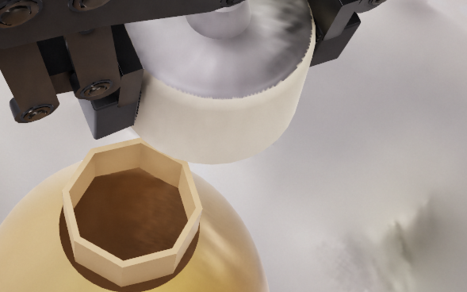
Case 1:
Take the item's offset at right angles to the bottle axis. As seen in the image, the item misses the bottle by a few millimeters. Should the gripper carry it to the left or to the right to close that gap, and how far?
To the left, 12.4 mm
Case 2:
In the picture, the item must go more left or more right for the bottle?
More left
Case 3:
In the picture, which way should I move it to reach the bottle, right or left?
left
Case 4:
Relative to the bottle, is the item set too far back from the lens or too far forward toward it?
Too far back from the lens, 12.7 mm.
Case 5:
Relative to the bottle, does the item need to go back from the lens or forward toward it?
Forward toward the lens, 12.7 mm.
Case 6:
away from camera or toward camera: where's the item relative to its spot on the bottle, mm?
away from camera, 12.7 mm
